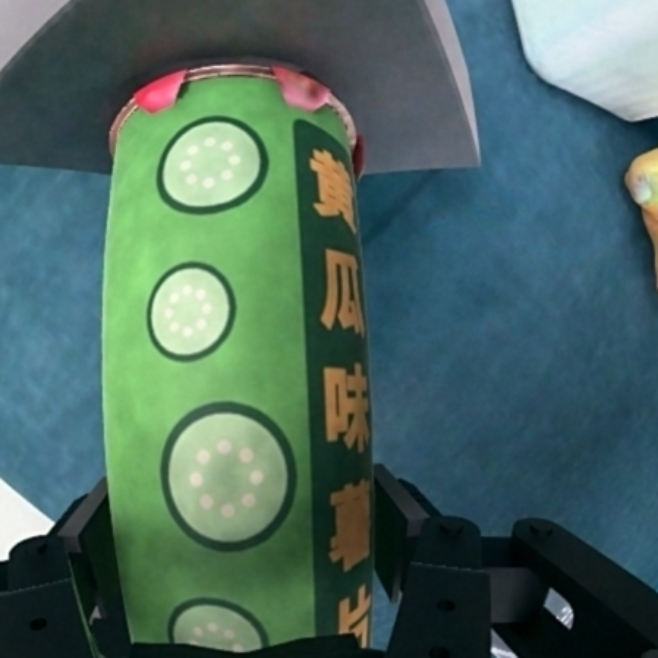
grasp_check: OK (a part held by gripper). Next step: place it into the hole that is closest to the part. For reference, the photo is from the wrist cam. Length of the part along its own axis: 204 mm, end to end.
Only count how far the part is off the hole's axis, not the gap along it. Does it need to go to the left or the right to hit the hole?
left
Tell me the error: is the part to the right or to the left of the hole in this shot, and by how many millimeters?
To the right, 3.9 millimeters
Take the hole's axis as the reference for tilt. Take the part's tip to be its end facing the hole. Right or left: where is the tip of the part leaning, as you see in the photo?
right
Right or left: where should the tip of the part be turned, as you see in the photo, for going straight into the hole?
left
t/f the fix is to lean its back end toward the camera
false
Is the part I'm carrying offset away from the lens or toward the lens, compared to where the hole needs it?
It's offset toward the lens.
